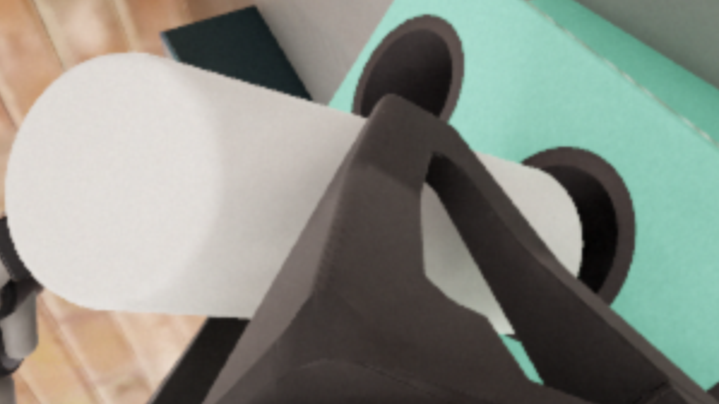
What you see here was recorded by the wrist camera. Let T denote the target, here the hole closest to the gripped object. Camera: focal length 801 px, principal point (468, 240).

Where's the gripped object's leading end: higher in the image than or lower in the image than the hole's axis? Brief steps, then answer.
Leading end at (516, 250), hole at (546, 243)
Gap along the axis ≈ 9.0 mm
Pushed straight in, it lands at (542, 259)
Its miss has a component of 15.8 px toward the bottom of the picture
Scale that way ≈ 4.69 px/mm
Offset = 15.8 / 4.69 = 3.4 mm
So: lower
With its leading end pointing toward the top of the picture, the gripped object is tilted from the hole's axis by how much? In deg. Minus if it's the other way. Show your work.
Leading end at (516, 250)
50 mm back along its center line: (316, 215)
If it were straight, that would be at (324, 185)
The difference has a component of 30.9 px toward the bottom of the picture
At about 6.24 px/mm, that's 30.9 / 6.24 = 5.0 mm
Its back end leans asin(5.0 / 50) = 6° that way, so its leading end points toward the top of the picture
So: 6
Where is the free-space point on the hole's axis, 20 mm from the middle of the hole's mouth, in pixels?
(486, 221)
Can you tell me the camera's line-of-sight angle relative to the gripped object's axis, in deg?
41
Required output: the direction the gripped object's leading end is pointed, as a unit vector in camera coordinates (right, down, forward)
[0.68, 0.12, 0.72]
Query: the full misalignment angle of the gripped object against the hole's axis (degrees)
6
